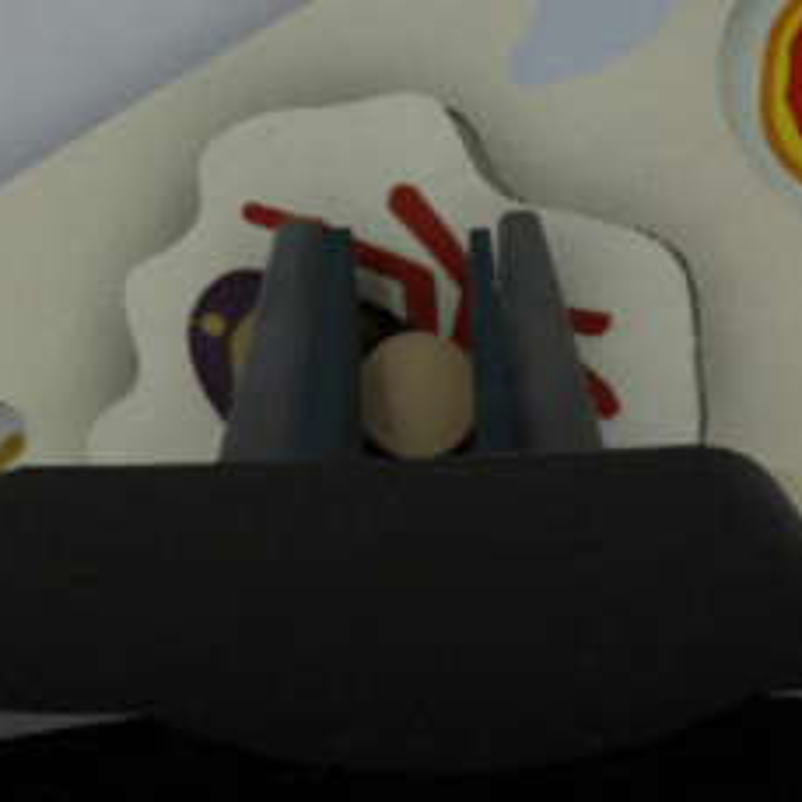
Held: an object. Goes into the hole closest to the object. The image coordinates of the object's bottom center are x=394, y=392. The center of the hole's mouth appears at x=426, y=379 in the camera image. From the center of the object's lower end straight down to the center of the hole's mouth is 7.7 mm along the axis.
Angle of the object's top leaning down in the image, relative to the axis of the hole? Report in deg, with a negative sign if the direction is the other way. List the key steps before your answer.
Bottom at x=394, y=392
10 mm back along its center line: x=391, y=387
If it were straight, that would be at x=389, y=385
The difference has a component of 2.4 px down in the image
At about 10.13 px/mm, that's 2.4 / 10.13 = 0.2 mm
Its top leans asin(0.2 / 10) = 1° that way, so its bottom points up in the image
=> 1

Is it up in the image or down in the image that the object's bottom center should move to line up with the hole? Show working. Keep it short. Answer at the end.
Bottom at x=394, y=392, hole at x=426, y=379
Gap along the axis ≈ 7.7 mm
Pushed straight in, it lands at x=398, y=396
Its miss has a component of 17.1 px down in the image
Scale that way ≈ 8.84 px/mm
Offset = 17.1 / 8.84 = 1.9 mm
=> up

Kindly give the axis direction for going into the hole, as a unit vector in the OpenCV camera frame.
[0.07, 0.11, 0.99]
